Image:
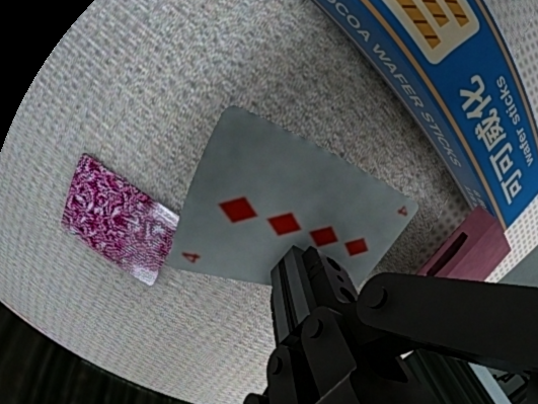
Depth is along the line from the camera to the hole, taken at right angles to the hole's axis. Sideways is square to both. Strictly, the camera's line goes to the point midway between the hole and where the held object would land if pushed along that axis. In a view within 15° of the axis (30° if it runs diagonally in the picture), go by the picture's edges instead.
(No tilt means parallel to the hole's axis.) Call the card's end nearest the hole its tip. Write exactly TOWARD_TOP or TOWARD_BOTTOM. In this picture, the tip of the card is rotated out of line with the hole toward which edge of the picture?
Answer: TOWARD_TOP

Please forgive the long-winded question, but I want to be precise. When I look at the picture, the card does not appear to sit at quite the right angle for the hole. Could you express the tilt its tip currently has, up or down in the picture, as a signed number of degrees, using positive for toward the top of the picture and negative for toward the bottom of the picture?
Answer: +4°

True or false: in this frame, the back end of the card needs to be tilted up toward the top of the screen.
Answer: True

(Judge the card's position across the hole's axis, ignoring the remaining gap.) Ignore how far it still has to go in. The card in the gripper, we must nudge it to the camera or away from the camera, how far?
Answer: To the camera, 7.7 mm.

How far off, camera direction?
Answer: 7.7 mm too far from the camera.

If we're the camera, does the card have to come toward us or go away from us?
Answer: toward us

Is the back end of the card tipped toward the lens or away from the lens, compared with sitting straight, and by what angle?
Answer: Away from the lens, 6°

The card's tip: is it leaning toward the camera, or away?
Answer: toward

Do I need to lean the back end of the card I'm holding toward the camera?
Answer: Yes.
